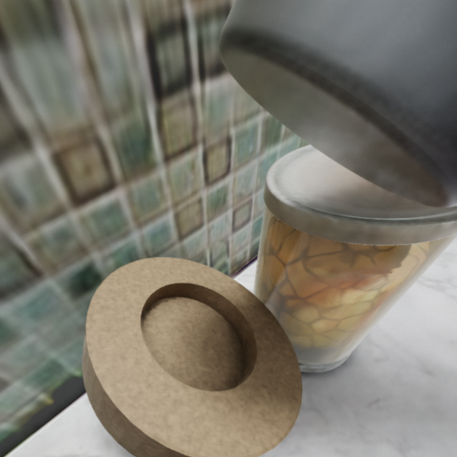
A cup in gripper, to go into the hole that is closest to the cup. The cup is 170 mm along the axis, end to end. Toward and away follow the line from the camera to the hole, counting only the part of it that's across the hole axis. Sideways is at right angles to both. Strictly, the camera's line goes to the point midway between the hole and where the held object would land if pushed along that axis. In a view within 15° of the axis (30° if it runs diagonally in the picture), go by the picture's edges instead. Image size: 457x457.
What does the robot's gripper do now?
Tilt the cup's rear end 8 degrees left and 8 degrees towards the camera, pivoting on its leading end. Shift the cup 4.4 mm right and 12.9 mm away from the camera. Then slide it straight in.
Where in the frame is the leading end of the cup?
(320,133)
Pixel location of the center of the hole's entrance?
(201,327)
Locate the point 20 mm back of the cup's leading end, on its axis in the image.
(400,36)
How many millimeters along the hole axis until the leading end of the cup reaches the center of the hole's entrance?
101.6 mm
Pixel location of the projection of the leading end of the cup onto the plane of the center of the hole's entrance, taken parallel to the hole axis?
(185,336)
